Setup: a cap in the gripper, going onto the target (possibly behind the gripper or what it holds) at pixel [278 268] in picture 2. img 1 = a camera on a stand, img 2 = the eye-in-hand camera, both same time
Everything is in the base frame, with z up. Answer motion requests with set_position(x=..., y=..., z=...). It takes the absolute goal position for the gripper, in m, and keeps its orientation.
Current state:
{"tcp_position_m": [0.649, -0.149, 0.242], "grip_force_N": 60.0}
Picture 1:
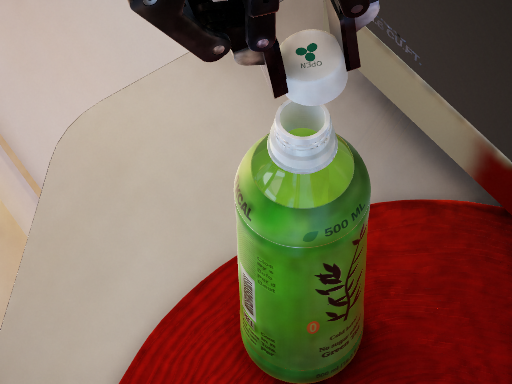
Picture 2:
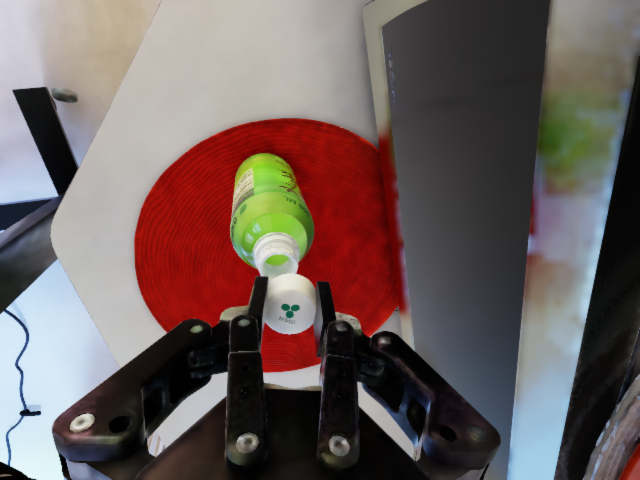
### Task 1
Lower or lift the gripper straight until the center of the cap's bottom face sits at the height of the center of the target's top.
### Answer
set_position(x=0.649, y=-0.149, z=0.214)
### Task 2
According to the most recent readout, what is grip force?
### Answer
60.0 N
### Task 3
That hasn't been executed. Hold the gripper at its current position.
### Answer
set_position(x=0.649, y=-0.149, z=0.242)
